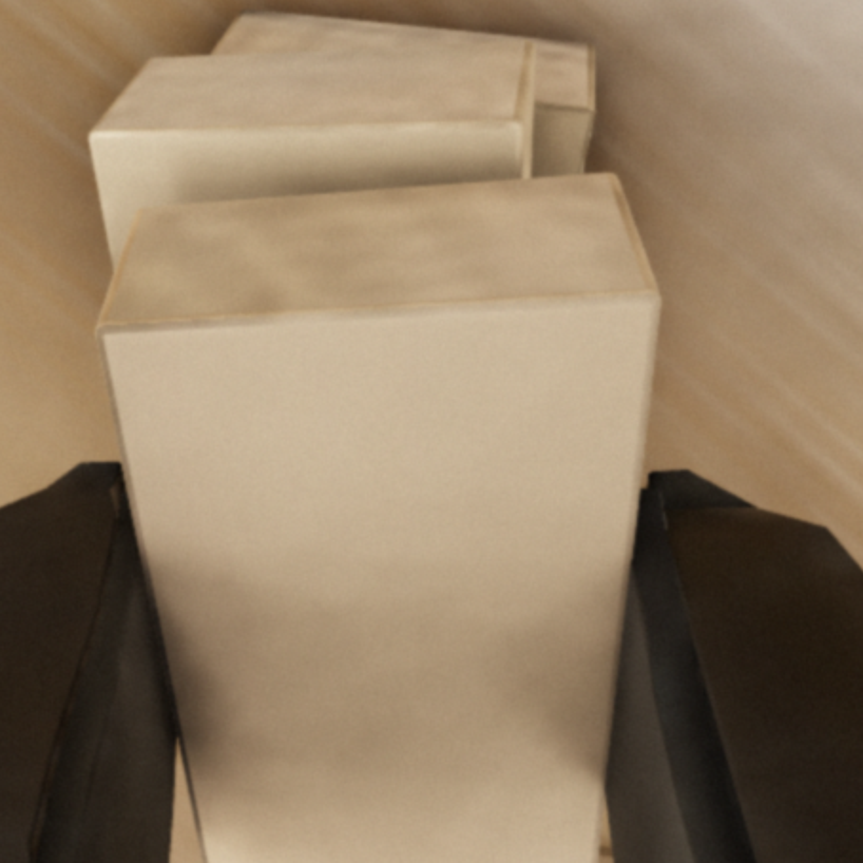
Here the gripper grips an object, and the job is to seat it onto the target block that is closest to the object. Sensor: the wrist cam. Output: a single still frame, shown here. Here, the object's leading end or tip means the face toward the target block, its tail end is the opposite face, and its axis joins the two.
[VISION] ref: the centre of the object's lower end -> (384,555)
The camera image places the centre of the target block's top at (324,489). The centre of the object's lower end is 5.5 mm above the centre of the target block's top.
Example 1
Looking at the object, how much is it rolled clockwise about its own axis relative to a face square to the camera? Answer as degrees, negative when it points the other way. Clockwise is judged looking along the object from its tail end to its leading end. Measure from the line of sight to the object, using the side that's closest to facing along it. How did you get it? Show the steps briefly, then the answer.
Across its leading end, its midline runs from (192,560) to (587,551)
Square to the camera, that would run from (192,555) to (587,556)
So it's rolled about 2° counterclockwise
So: -2

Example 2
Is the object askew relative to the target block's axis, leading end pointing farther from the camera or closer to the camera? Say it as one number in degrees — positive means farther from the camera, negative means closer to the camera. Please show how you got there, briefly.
Leading end at (384,555)
10 mm back along its center line: (385,648)
If it were straight, that would be at (364,648)
The difference has a component of 4.1 px closer to the camera
At about 9.88 px/mm, that's 4.1 / 9.88 = 0.4 mm
Its tail end leans asin(0.4 / 10) = 2° that way, so its leading end points farther from the camera
So: 2

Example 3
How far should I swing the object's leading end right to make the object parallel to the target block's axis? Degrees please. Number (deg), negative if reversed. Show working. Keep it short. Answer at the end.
Leading end at (384,555)
10 mm back along its center line: (385,648)
If it were straight, that would be at (364,648)
The difference has a component of 19.5 px right
At about 14.45 px/mm, that's 19.5 / 14.45 = 1.3 mm
Its tail end leans asin(1.3 / 10) = 7° that way, so its leading end points left
So: 7

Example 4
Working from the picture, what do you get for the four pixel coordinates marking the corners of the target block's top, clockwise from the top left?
(80,130), (527,116), (506,759), (196,723)

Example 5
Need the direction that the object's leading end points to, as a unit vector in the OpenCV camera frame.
[0.12, -0.61, 0.78]

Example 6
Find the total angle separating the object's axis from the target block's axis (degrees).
8
